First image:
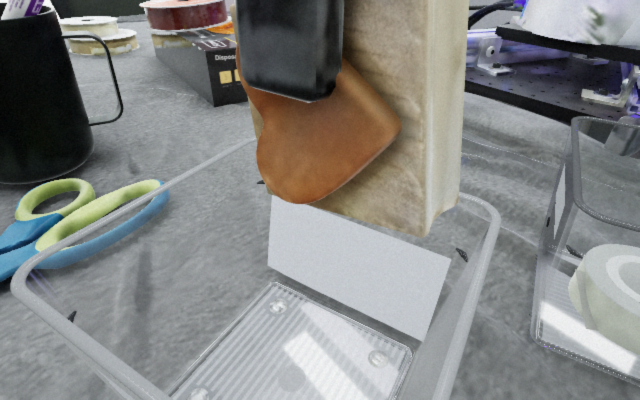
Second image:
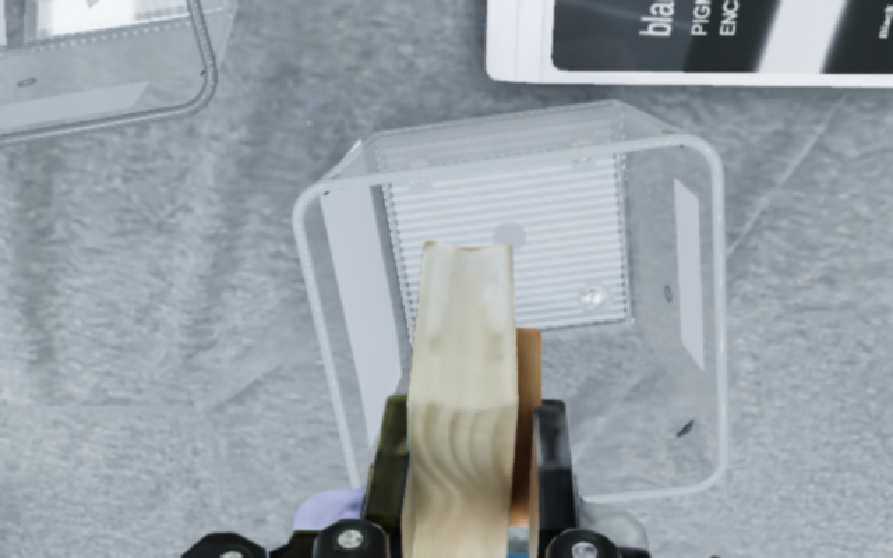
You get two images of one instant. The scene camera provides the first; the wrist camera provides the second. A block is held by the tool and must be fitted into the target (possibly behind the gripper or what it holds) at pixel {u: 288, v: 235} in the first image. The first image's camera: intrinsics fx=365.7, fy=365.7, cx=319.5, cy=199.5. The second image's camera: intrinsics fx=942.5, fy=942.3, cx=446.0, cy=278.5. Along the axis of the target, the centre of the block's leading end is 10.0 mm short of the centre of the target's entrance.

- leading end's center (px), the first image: [354, 198]
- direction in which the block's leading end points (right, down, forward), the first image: [0.11, 0.89, 0.43]
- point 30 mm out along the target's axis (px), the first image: [286, 136]
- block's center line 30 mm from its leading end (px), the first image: [345, 85]

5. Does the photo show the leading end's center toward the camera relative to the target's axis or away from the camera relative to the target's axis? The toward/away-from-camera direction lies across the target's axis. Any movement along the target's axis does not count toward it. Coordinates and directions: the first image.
away

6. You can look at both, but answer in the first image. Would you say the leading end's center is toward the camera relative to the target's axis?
no
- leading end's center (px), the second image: [465, 328]
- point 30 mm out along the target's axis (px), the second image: [531, 416]

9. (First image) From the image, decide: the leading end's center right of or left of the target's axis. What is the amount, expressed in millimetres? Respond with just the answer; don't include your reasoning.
right, 17.7 mm
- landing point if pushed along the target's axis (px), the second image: [465, 309]
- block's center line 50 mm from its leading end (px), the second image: [458, 495]
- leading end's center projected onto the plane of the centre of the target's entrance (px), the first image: [351, 227]
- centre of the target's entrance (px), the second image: [523, 349]

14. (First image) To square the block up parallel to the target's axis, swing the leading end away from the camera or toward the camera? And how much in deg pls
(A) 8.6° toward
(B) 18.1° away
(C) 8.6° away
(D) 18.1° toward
C
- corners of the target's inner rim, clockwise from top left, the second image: [295, 195], [712, 140], [721, 484], [368, 521]
